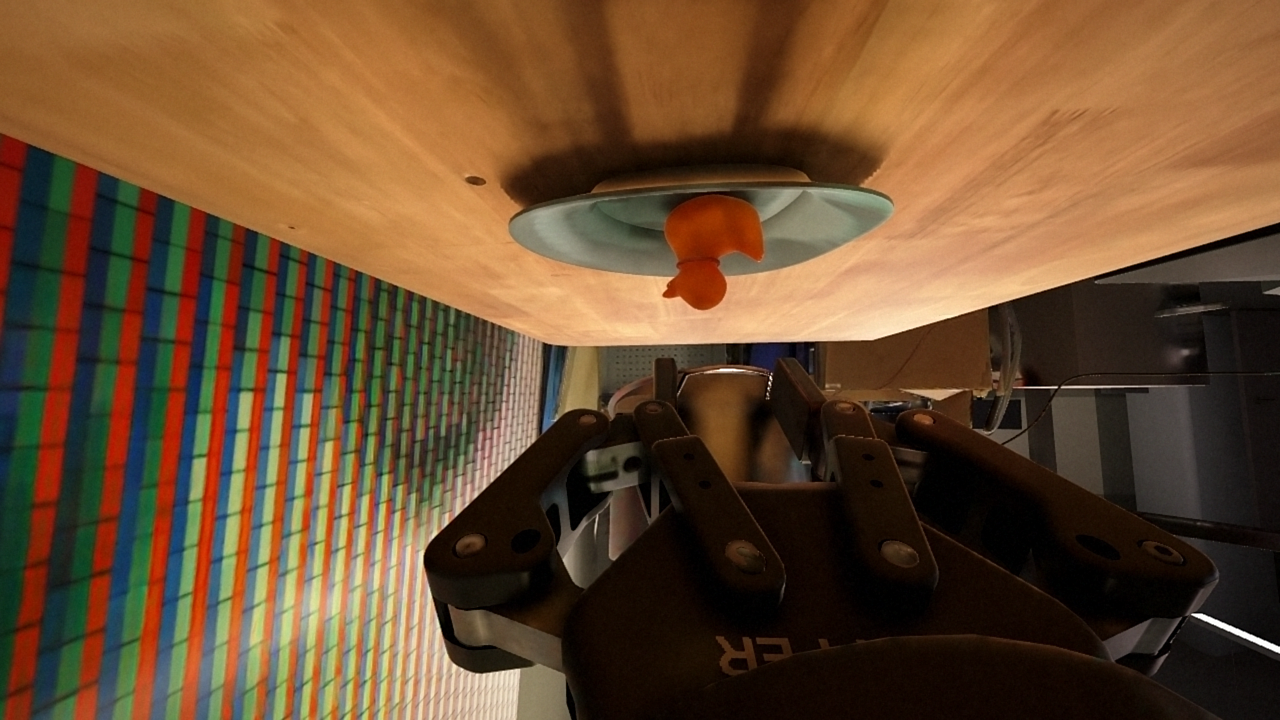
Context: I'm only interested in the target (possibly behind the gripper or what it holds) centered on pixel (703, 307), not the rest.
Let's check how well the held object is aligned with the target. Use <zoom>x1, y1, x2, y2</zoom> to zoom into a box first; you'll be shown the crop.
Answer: <zoom>520, 230, 860, 570</zoom>
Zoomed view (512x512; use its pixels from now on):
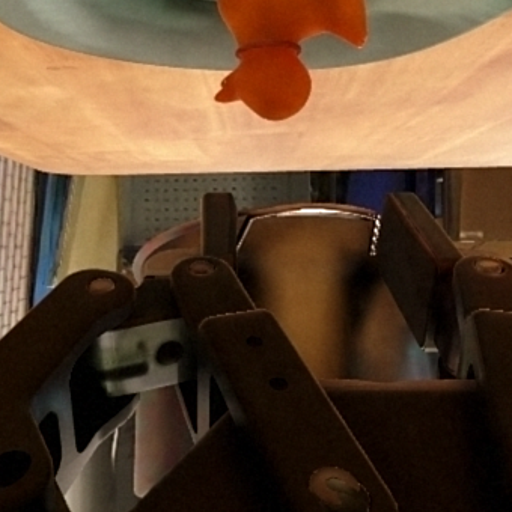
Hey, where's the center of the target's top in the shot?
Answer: [276, 116]
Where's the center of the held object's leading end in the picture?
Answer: [280, 268]
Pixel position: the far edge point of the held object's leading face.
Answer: [283, 312]
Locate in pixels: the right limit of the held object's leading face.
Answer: [434, 261]
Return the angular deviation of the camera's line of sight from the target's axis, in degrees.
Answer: 79°
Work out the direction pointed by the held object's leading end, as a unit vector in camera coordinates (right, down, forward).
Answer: [0.00, -0.89, 0.45]
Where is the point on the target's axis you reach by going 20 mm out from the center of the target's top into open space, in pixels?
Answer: [277, 177]
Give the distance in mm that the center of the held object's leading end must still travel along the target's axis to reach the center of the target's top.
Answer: 49.6 mm
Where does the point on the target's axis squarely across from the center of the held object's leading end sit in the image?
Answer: [279, 268]
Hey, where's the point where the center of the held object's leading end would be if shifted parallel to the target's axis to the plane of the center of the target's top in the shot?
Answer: [276, 117]
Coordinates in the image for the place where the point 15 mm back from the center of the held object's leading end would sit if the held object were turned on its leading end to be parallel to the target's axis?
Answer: [281, 314]
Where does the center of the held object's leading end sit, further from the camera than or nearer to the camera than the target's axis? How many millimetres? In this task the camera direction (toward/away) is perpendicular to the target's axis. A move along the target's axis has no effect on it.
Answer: Unclear from this view: probably between 1.0 mm nearer and 10.0 mm further. A closer look or another angle would help.
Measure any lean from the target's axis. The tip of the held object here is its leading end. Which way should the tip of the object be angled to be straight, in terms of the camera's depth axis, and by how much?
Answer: Toward the camera, 22°
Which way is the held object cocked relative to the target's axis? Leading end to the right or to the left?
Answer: left
